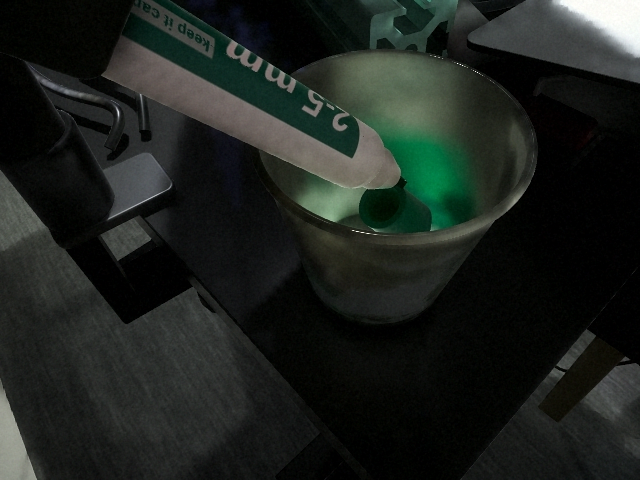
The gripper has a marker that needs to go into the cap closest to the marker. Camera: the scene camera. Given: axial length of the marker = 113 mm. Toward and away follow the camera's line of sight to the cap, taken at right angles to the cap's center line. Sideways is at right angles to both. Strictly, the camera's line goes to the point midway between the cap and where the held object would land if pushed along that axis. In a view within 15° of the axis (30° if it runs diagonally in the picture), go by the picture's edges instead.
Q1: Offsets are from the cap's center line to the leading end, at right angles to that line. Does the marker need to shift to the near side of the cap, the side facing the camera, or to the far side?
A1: far
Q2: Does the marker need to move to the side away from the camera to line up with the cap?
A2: Yes
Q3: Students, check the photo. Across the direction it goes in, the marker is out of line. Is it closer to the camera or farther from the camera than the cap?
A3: Closer
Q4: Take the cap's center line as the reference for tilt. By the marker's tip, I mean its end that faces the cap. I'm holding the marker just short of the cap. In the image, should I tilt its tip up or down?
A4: Down
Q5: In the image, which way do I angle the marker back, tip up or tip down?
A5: Tip down
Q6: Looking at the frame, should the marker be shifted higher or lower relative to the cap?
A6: Lower
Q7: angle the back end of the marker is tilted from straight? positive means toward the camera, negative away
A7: -6°
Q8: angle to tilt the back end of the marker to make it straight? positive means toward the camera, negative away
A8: +6°
